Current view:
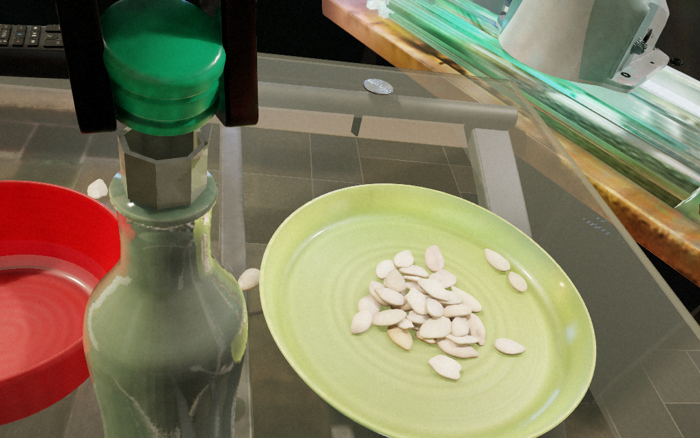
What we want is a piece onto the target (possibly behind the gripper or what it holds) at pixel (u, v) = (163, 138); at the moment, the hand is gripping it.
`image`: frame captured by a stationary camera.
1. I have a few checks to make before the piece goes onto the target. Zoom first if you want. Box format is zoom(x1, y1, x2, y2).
zoom(40, 0, 250, 210)
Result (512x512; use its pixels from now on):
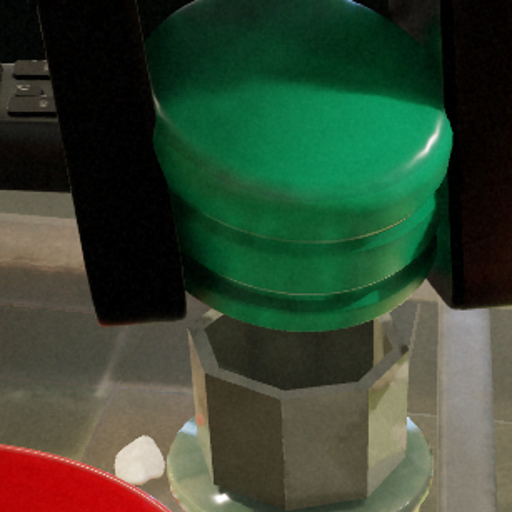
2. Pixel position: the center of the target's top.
(300, 338)
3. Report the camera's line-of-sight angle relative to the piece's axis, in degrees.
42°
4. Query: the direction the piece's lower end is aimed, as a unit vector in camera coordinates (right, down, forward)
[-0.29, 0.50, 0.82]
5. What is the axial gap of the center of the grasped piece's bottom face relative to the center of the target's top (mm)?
12.4 mm
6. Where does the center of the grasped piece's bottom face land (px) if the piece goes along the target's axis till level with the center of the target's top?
(299, 337)
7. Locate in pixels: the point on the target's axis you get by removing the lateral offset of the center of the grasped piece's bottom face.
(296, 223)
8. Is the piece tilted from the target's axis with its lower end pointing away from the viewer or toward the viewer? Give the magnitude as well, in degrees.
Away, 19°
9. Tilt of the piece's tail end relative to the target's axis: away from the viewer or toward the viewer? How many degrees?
Toward, 19°
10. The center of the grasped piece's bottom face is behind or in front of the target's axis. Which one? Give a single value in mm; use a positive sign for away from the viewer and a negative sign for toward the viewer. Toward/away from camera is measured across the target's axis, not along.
0.1
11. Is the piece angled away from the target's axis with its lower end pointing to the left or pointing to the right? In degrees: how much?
Left, 2°
